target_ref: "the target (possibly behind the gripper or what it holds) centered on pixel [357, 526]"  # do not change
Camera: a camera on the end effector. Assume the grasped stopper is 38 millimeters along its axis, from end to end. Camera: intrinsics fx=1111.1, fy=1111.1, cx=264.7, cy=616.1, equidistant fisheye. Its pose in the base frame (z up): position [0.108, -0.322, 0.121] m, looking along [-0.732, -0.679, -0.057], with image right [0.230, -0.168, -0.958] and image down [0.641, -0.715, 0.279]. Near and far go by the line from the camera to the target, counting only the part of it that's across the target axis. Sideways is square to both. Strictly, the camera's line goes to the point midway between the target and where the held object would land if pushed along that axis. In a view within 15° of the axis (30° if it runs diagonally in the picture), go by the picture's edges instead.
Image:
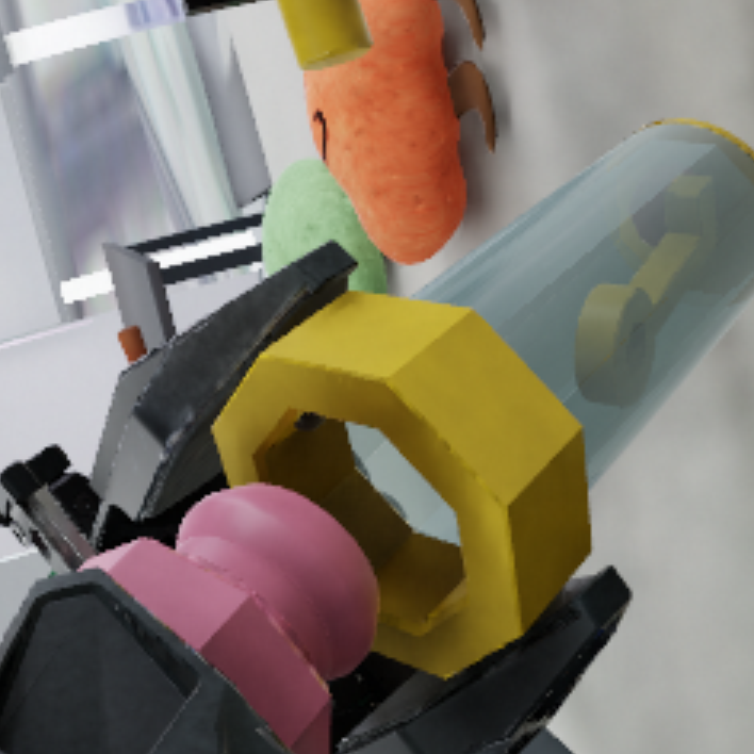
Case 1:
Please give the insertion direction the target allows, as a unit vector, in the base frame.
[-0.58, 0.00, -0.81]
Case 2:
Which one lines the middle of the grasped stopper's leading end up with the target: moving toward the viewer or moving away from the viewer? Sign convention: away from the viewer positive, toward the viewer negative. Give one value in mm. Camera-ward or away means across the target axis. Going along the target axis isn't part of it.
-6
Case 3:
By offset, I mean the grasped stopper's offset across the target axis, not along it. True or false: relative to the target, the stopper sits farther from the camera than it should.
True
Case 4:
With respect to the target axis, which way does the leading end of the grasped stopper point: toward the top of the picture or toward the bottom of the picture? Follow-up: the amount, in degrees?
5° up
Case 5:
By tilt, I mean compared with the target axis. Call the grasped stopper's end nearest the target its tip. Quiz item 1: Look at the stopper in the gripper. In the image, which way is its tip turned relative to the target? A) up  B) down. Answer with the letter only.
A
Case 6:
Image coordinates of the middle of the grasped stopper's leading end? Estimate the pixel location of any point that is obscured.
x=300, y=559
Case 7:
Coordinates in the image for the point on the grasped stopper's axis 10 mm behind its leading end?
x=239, y=626
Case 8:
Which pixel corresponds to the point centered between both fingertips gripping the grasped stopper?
x=100, y=707
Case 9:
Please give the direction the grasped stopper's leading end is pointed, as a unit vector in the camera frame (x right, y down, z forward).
[0.58, -0.65, 0.49]
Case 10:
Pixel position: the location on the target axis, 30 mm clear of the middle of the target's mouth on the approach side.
x=138, y=729
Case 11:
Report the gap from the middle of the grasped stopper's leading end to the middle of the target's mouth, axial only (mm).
4
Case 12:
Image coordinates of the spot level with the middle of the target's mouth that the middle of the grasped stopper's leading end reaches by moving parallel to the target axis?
x=324, y=537
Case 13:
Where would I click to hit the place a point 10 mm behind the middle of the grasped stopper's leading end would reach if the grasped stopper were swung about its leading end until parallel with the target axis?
x=233, y=620
